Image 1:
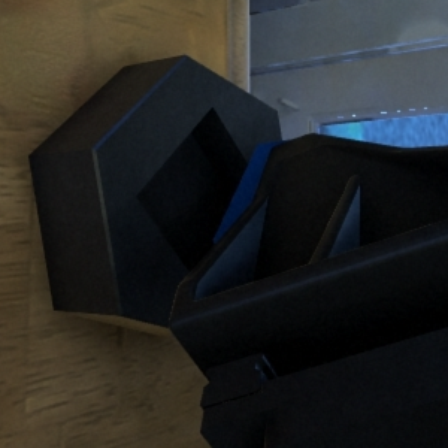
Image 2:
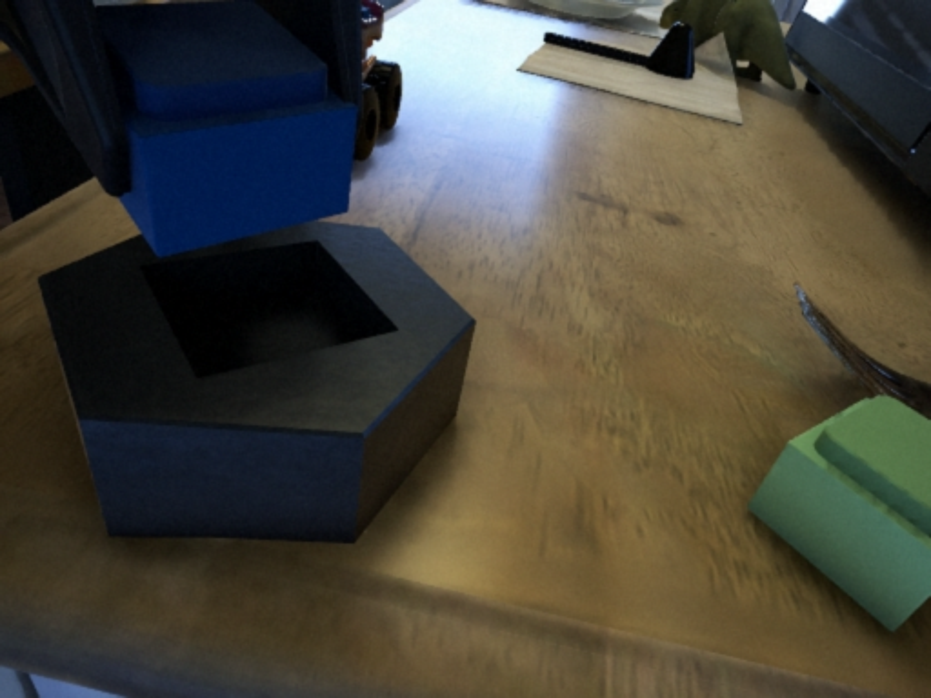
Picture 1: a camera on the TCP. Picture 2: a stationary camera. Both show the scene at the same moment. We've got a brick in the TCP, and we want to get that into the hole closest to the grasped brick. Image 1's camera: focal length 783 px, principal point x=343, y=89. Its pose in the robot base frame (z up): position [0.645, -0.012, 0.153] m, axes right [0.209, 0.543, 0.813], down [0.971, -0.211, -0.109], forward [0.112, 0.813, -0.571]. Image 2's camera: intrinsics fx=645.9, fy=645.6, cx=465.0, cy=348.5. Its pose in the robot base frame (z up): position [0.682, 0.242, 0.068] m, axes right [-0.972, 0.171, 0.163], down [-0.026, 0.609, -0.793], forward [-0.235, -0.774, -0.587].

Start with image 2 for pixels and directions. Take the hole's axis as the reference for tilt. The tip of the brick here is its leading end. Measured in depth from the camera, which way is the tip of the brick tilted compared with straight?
Away from the camera

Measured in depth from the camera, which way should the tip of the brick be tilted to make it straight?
Toward the camera

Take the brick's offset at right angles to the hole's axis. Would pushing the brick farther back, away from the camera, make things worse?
Yes

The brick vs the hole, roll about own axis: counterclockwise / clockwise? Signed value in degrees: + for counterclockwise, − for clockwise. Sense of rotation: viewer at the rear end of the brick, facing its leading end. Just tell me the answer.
5
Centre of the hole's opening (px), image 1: x=210, y=199
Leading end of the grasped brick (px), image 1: x=265, y=232
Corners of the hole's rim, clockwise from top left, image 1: x=212, y=106, x=272, y=203, x=207, y=297, x=135, y=195
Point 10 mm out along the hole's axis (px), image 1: x=237, y=198
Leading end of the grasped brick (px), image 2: x=218, y=181
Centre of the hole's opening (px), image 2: x=267, y=297
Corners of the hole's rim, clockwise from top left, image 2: x=138, y=265, x=319, y=240, x=399, y=330, x=195, y=379
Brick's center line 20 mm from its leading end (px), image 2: x=209, y=64
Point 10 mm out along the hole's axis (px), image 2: x=266, y=250
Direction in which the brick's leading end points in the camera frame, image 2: [-0.20, 0.69, 0.70]
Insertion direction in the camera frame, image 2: [-0.16, 0.79, 0.59]
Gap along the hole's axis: 20.8 mm
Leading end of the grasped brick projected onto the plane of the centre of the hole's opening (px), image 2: x=225, y=284
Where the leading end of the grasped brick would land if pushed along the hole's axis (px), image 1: x=207, y=232

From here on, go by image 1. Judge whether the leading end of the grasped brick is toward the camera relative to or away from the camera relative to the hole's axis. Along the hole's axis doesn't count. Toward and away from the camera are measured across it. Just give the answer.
Toward

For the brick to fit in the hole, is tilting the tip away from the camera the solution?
Yes

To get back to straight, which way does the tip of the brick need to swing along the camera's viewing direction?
Away from the camera
